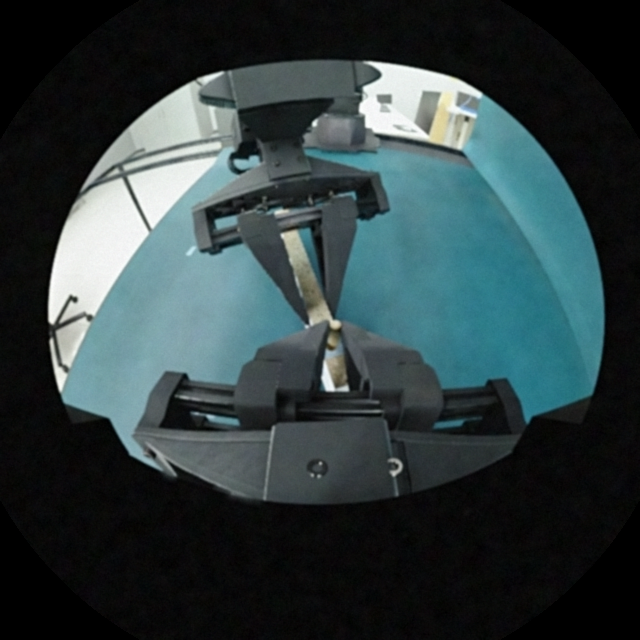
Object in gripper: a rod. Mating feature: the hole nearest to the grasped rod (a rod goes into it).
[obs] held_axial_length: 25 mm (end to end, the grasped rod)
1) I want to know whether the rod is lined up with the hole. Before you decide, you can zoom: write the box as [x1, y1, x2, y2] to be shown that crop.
[290, 290, 390, 390]
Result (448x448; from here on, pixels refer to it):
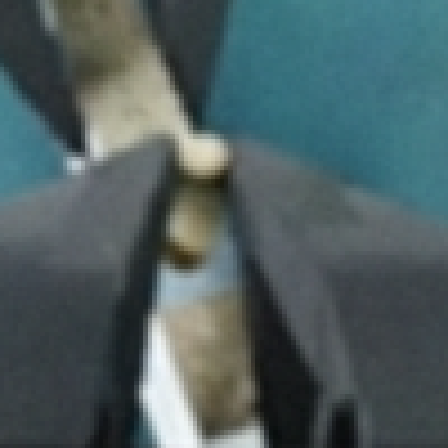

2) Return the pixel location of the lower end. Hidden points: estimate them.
(197, 234)

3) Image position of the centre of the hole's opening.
(184, 253)

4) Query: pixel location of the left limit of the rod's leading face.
(172, 232)

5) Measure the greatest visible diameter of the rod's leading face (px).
49

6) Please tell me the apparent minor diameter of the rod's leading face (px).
43

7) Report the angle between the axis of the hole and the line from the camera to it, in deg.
27

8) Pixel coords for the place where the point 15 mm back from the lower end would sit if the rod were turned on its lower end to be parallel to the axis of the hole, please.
(201, 188)

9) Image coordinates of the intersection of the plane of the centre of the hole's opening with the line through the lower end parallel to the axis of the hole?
(195, 250)

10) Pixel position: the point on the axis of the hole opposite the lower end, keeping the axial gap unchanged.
(186, 237)

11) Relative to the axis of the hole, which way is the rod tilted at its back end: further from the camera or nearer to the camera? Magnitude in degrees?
1 degree nearer

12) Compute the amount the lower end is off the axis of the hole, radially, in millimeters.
1.9

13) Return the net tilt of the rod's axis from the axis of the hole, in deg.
1
